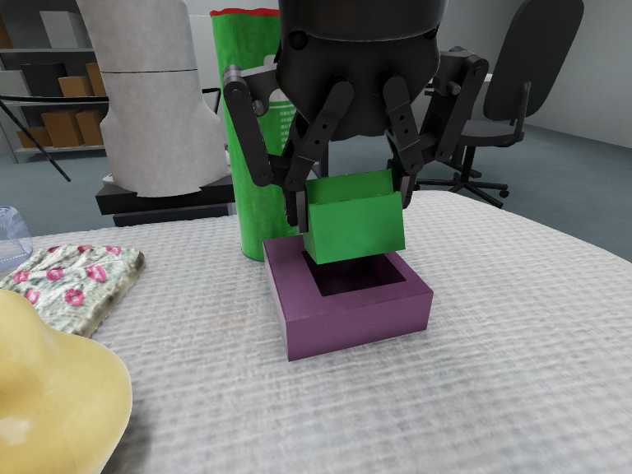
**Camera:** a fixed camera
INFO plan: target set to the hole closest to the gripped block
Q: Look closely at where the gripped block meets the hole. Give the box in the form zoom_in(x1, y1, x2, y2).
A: zoom_in(240, 160, 440, 360)
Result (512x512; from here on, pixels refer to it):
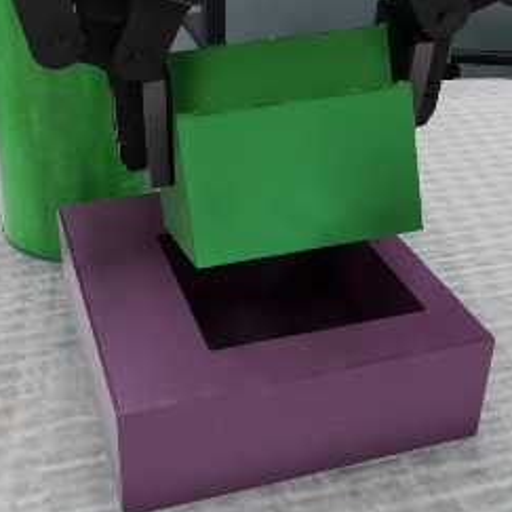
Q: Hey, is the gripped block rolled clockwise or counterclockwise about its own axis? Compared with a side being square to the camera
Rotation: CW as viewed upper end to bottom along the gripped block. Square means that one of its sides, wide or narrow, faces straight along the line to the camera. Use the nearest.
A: Counterclockwise
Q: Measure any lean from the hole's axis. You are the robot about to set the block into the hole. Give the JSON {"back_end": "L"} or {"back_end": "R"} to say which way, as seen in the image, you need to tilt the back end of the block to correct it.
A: {"back_end": "R"}
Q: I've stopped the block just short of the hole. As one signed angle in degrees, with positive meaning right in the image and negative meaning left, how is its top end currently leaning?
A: -9°
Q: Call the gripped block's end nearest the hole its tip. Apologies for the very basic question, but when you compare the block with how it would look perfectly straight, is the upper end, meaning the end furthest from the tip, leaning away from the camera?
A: Yes
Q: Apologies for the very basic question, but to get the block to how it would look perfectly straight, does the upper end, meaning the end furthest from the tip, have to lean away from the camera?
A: No
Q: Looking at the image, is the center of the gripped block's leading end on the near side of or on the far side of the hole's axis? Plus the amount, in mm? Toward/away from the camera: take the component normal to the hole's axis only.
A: 0 mm
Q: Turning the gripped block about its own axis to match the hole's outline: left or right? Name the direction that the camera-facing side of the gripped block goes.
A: Right
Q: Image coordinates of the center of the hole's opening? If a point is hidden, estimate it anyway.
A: (281, 269)
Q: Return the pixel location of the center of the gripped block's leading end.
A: (281, 227)
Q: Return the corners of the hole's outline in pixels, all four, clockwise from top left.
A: (155, 235), (337, 207), (427, 310), (209, 351)
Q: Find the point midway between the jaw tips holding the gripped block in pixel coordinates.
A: (273, 143)
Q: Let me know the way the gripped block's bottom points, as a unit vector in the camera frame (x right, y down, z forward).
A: [0.13, 0.98, 0.17]
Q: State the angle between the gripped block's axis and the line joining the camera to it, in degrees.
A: 77 deg
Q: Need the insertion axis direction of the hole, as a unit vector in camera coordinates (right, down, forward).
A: [0.01, 0.87, 0.49]
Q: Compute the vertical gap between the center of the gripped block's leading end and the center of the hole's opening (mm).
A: 14 mm
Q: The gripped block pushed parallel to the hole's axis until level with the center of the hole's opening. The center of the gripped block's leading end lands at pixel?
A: (279, 269)
